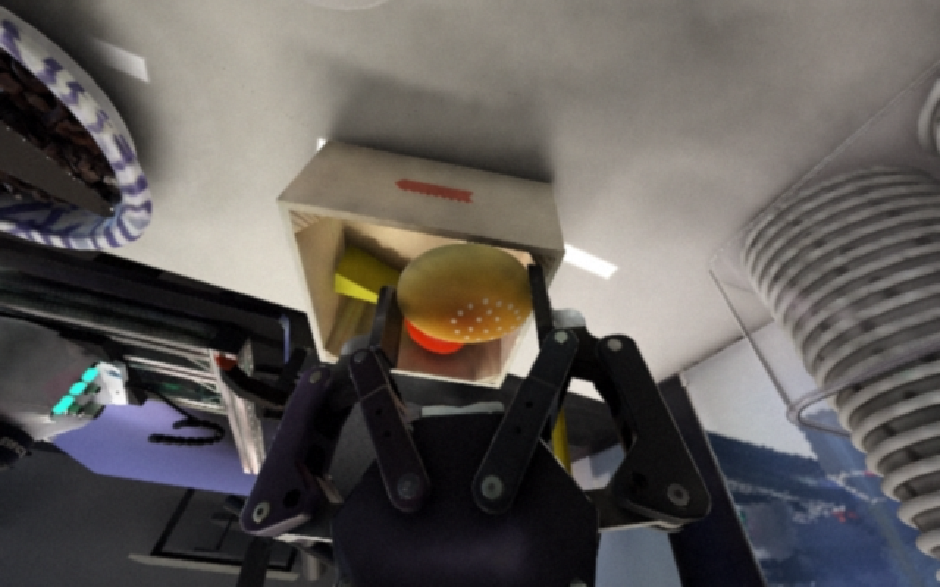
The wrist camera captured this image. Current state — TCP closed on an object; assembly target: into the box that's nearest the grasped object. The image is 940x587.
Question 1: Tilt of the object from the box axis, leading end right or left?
Left
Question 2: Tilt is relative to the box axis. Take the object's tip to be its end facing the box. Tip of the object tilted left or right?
Left
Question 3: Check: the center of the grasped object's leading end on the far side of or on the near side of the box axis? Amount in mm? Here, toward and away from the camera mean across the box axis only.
Near side, 33.1 mm
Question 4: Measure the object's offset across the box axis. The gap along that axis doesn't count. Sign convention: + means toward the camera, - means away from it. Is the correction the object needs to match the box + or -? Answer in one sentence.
The correction is -.
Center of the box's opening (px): (417, 318)
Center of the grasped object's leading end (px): (466, 291)
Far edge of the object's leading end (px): (456, 328)
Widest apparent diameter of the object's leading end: 132 px
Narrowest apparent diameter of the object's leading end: 88 px
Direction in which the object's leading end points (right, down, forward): [-0.01, -0.76, 0.65]
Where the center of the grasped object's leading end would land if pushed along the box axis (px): (466, 286)
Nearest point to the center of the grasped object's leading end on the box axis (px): (416, 322)
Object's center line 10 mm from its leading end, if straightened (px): (464, 305)
